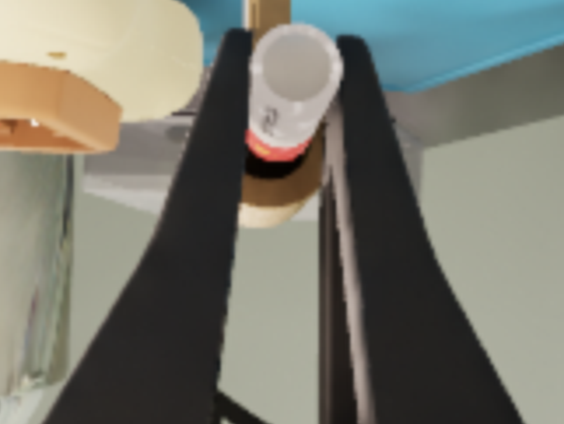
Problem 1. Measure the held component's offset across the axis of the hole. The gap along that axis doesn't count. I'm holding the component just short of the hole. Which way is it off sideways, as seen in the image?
Right.
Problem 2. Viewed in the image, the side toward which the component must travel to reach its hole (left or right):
Left
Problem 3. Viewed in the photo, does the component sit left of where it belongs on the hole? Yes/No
No
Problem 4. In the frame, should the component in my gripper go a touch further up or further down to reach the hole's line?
down
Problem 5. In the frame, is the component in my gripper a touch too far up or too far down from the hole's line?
up
